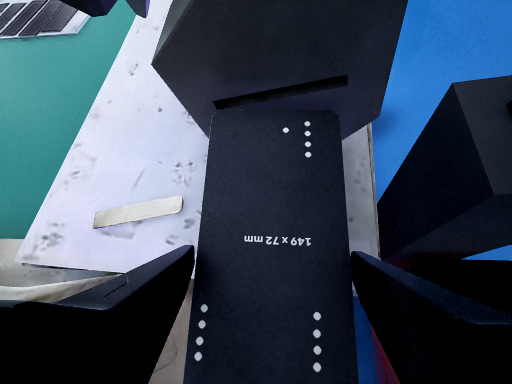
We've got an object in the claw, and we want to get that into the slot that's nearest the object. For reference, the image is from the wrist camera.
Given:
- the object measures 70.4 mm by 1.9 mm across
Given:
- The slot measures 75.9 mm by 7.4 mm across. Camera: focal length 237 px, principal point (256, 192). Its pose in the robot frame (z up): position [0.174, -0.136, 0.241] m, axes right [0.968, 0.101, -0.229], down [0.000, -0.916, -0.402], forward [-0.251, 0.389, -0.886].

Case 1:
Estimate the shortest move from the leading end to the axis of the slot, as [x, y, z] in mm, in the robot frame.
[0.9, 0.0, 2.7]

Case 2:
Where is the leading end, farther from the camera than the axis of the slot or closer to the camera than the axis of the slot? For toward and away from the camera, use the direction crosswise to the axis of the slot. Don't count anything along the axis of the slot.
Farther

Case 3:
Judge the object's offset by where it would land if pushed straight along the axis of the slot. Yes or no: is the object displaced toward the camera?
No

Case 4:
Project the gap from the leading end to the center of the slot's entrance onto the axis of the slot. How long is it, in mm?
8.9 mm

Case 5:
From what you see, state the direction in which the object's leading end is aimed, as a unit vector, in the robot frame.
[-0.03, 0.99, 0.12]

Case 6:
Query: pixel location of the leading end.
(274, 109)

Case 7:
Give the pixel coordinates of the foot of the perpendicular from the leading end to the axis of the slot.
(275, 106)

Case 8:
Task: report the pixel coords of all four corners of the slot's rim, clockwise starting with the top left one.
(212, 101), (348, 74), (347, 85), (217, 109)

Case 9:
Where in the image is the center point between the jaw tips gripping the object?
(270, 259)

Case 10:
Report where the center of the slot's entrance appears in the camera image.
(276, 93)

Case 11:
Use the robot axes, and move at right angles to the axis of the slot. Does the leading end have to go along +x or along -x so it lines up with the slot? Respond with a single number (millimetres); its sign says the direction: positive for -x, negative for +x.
-0.9

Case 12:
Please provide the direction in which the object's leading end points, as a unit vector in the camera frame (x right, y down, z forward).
[0.04, -0.96, 0.29]

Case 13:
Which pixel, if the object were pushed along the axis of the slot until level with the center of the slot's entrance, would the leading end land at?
(275, 97)

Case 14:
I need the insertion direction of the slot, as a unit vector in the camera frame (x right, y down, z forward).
[0.05, -0.91, 0.40]

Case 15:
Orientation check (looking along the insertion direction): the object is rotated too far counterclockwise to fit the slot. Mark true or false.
False

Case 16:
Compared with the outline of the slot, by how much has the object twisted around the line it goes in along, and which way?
Clockwise, 14°.

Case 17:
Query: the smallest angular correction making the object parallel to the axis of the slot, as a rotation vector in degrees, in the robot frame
[-7, 0, 1]

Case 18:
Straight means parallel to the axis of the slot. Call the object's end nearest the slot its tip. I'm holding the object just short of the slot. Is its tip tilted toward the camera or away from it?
Toward the camera.

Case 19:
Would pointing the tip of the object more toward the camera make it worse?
Yes

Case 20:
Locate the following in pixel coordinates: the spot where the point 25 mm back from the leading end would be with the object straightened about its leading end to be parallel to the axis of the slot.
(273, 147)
